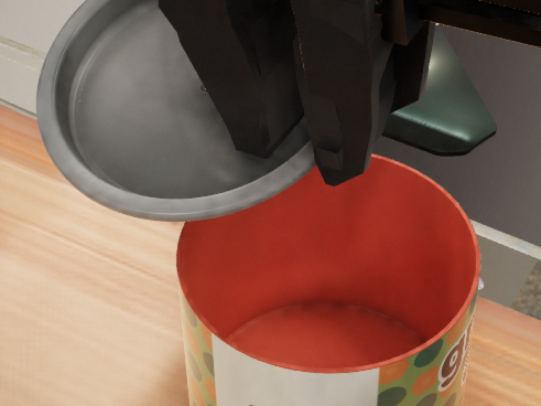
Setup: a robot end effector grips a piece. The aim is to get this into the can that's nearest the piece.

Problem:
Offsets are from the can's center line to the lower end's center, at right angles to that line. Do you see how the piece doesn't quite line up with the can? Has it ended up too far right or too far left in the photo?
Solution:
It's ended up too far left.

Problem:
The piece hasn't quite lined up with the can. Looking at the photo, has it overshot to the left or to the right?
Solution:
It has overshot to the left.

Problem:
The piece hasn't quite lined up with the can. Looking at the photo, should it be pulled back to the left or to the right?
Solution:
It should be pulled back to the right.

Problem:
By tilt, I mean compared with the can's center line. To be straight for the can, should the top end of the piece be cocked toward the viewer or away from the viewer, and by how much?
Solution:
Away from the viewer, 12°

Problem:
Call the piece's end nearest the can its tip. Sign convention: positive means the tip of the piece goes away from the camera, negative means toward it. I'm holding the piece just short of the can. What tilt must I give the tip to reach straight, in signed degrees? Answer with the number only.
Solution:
-12

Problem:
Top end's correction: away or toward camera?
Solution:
away

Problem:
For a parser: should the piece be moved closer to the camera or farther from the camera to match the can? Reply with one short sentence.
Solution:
It should be moved closer to the camera.

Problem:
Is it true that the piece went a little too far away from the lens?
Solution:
Yes

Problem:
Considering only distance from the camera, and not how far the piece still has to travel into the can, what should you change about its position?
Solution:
Move it closer to the camera

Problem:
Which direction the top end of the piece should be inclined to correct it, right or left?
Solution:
It should be inclined to the right.
